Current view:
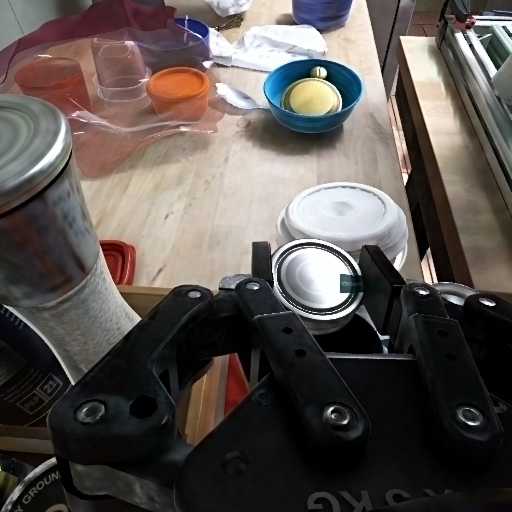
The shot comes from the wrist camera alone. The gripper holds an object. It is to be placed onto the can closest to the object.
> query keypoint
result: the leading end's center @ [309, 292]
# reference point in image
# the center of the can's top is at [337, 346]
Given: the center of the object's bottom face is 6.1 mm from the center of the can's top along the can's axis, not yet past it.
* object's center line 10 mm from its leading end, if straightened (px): [311, 279]
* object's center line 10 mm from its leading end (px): [314, 280]
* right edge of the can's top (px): [384, 359]
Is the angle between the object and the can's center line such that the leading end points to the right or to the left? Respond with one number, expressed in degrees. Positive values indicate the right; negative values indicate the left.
-7.1
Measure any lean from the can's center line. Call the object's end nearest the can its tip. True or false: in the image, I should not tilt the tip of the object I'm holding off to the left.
True
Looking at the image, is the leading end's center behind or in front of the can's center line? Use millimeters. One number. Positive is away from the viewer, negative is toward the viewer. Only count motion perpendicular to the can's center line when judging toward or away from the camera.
19
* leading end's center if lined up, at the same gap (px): [340, 340]
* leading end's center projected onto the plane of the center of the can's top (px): [308, 299]
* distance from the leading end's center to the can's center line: 26 mm
